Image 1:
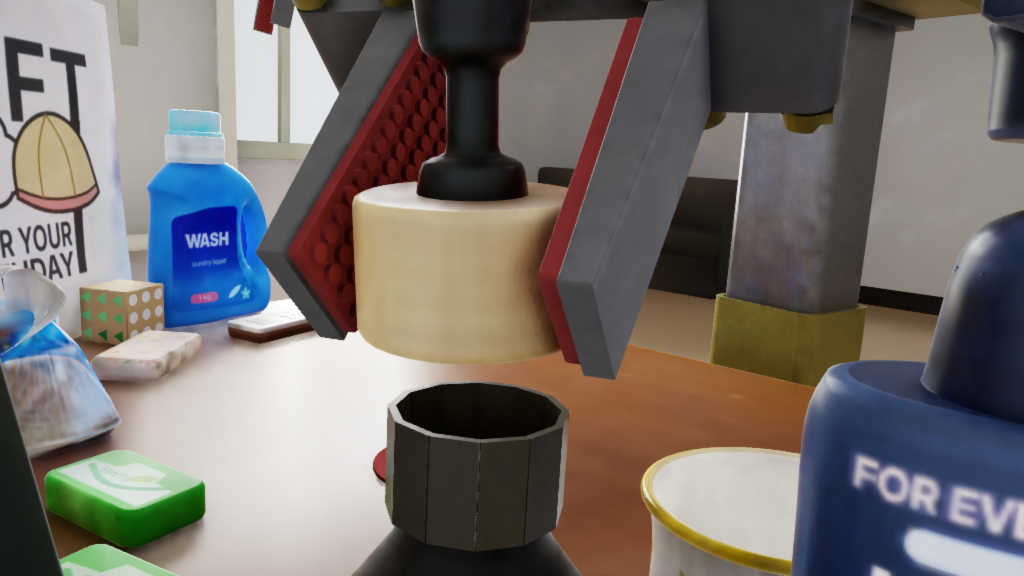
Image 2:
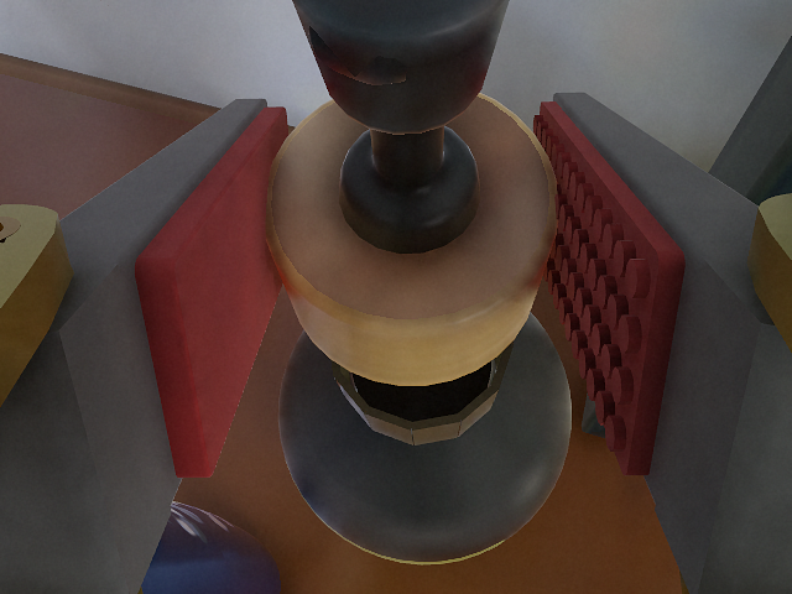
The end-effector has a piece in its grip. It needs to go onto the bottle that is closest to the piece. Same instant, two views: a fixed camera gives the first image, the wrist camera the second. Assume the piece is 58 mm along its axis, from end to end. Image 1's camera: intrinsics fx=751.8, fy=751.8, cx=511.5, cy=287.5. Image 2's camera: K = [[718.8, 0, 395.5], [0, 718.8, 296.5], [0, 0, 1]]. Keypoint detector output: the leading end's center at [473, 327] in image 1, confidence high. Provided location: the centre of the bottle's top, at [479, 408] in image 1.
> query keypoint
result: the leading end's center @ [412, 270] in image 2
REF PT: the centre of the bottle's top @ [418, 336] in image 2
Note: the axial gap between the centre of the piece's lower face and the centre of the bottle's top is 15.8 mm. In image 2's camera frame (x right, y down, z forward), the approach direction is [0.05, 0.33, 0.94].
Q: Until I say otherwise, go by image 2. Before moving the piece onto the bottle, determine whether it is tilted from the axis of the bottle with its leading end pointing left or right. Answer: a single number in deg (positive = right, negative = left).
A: -1
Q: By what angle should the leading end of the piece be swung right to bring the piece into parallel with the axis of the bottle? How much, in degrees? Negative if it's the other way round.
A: 1
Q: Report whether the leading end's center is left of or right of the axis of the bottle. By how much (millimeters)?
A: 0.3 mm left
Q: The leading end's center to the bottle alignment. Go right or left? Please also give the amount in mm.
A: 0.3 mm right
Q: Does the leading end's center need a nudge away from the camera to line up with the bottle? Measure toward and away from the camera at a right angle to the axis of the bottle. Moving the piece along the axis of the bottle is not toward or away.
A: no
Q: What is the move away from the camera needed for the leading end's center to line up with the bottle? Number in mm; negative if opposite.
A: -5.9
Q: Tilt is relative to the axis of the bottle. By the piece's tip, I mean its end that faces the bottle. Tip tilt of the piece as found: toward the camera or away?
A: As found, the tip is tilted 5° toward the camera.
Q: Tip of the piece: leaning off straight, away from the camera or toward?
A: Toward
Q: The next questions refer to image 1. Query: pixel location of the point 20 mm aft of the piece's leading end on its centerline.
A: [472, 206]
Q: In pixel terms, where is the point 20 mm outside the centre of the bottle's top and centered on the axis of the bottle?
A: [485, 296]
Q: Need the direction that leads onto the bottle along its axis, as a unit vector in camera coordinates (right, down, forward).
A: [-0.05, 0.98, 0.18]
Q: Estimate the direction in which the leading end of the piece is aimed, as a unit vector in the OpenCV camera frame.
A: [-0.01, 0.97, 0.26]
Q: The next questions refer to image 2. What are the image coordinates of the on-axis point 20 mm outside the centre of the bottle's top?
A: [416, 298]
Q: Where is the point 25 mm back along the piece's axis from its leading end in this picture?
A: [408, 178]
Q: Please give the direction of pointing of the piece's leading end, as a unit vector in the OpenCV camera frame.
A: [0.04, 0.41, 0.91]
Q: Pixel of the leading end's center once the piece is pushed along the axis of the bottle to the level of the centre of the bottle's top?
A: [414, 303]
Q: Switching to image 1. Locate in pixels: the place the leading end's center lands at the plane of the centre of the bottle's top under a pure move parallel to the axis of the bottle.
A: [468, 418]
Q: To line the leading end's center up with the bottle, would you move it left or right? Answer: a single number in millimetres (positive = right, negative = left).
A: 1.7
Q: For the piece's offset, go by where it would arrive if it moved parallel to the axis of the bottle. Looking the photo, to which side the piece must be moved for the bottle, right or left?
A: Right
